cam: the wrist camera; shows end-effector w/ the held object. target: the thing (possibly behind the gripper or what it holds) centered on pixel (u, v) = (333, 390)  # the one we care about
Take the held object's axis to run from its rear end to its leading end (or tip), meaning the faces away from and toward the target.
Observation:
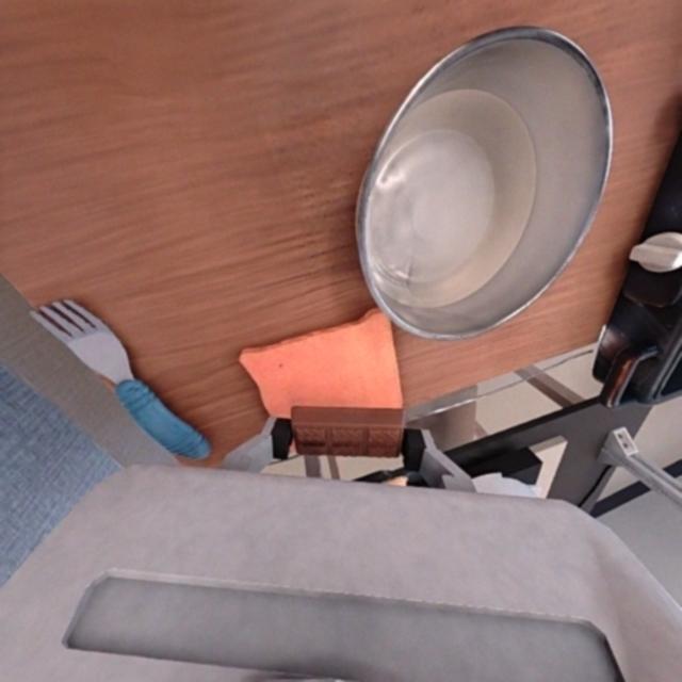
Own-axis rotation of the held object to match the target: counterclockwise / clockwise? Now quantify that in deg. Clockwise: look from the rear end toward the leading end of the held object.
12° counterclockwise
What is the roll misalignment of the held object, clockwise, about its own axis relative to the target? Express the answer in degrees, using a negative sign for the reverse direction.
12
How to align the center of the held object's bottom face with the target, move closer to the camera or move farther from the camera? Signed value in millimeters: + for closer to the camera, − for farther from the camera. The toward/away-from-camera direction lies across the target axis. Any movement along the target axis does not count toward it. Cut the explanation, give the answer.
-1.8
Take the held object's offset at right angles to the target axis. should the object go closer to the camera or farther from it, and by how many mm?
farther from the camera, 1.8 mm
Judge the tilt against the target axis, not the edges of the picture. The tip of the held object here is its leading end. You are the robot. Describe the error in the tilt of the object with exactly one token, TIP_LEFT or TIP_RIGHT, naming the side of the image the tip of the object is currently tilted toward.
TIP_RIGHT
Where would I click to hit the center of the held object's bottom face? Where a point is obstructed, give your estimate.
(347, 427)
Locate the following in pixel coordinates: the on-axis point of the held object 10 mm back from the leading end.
(347, 440)
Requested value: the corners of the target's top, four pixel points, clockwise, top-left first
(235, 356), (389, 307), (404, 415), (290, 455)
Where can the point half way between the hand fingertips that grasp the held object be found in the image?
(347, 429)
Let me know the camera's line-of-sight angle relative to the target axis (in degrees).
41
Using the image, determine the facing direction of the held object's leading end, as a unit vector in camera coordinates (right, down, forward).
[0.06, -0.50, 0.86]
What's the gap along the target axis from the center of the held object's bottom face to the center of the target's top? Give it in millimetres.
38.8 mm
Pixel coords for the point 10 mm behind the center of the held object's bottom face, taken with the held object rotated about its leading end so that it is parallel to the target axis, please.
(351, 440)
